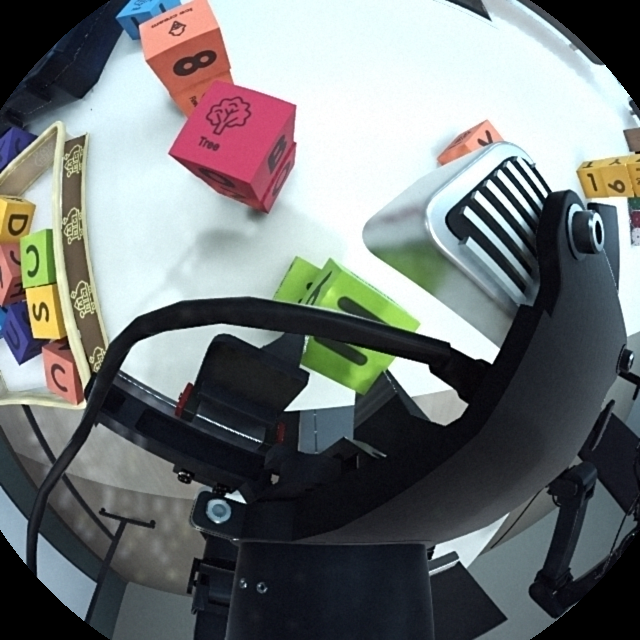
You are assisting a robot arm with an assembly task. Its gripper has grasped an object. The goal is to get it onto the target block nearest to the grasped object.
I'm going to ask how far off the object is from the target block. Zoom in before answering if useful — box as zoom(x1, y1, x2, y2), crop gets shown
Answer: zoom(250, 200, 480, 430)
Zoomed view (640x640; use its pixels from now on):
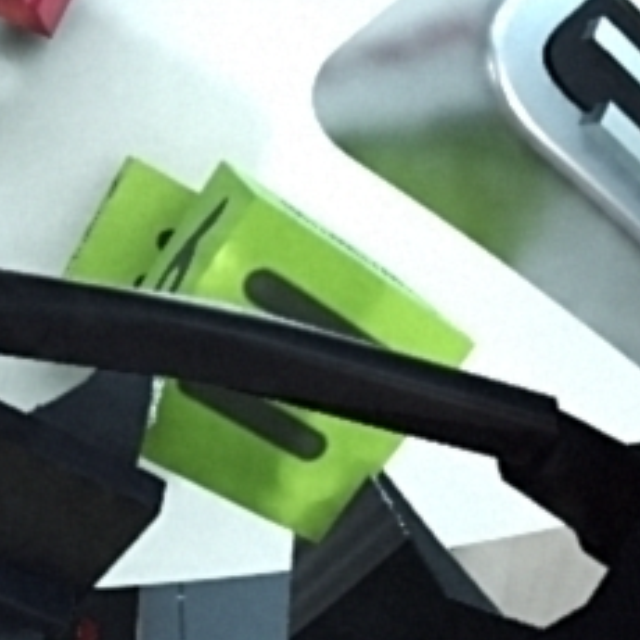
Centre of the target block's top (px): (173, 295)
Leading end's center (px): (252, 303)
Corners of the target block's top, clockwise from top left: (136, 155), (310, 258), (208, 424), (35, 334)
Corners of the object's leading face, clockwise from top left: (221, 158), (392, 271), (277, 430), (107, 336)
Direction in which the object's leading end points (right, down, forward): [-0.08, -0.35, 0.94]
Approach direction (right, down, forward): [-0.12, -0.25, 0.96]

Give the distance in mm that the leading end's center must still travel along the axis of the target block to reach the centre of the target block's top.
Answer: Hard to tell from nearly end-on: probably 3 to 22 mm. A look from the side would settle it.
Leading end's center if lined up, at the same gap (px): (177, 303)
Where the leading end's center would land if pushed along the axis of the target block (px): (244, 295)

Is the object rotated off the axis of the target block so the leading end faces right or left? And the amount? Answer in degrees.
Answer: 3 degrees right

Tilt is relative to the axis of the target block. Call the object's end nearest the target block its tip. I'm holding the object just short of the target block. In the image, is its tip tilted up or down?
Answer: Up

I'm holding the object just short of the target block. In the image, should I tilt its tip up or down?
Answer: Down

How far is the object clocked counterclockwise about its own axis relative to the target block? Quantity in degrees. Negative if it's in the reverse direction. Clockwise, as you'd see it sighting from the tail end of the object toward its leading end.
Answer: -1
